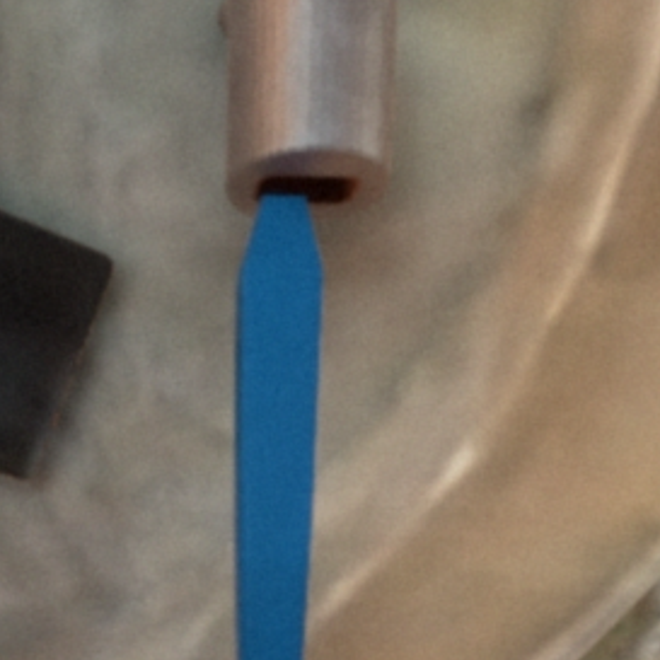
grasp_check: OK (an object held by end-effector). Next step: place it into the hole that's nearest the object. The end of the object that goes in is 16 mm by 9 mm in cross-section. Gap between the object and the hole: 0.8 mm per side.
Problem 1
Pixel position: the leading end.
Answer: [281, 201]
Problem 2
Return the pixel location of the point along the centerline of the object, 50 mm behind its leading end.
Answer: [274, 482]
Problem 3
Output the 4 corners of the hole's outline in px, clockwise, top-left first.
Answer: [263, 175], [360, 177], [346, 204], [254, 202]
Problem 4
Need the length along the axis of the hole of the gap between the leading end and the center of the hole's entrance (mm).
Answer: 2.6 mm
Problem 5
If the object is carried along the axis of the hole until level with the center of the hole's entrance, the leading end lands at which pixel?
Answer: [281, 186]
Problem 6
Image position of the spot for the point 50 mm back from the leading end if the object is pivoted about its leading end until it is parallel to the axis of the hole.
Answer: [273, 481]
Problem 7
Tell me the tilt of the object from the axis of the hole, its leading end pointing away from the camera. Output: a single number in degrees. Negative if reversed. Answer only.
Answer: -1
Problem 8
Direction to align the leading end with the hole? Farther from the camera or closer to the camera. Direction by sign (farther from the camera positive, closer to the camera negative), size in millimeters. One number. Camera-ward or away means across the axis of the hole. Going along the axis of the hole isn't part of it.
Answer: 2.2
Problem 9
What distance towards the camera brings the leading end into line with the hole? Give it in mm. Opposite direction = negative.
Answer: -2.2
